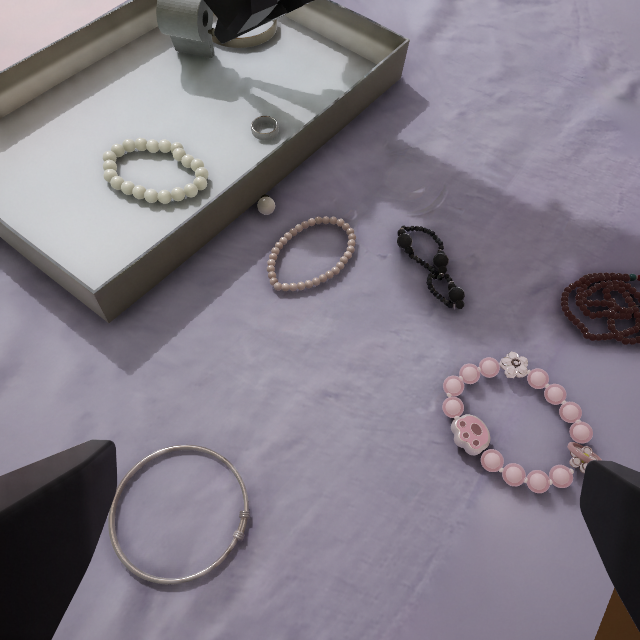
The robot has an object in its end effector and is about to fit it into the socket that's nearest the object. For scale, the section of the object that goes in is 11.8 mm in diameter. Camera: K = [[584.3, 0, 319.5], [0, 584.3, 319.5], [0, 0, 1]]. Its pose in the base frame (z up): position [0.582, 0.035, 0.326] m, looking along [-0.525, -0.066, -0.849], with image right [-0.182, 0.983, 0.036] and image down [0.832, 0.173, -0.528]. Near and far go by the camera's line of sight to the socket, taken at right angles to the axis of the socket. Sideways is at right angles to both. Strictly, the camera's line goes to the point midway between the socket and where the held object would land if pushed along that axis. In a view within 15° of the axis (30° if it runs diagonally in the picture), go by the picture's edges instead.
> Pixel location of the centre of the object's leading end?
[208, 31]
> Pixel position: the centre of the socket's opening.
[205, 18]
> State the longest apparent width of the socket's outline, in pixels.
17
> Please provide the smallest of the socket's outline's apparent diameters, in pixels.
6
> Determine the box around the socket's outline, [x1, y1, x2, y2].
[202, 10, 208, 26]
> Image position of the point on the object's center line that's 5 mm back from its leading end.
[213, 32]
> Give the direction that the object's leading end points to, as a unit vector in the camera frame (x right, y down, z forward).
[-0.97, -0.17, 0.15]
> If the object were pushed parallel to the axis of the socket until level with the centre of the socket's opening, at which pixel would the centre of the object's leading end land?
[205, 31]
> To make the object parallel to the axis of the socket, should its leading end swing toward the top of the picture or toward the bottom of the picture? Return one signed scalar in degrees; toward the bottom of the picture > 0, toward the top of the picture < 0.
-4
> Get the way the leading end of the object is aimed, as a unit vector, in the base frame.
[-0.04, -1.00, -0.07]
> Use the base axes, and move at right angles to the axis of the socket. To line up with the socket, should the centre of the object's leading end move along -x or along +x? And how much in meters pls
0.0031 m -x
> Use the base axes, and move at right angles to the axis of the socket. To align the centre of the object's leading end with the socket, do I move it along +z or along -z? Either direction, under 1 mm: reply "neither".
+z
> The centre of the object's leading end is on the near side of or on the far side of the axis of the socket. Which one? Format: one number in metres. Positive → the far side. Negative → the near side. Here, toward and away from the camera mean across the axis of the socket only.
0.0025
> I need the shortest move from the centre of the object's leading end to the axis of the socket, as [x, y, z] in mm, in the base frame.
[-3.1, 0.2, 9.1]
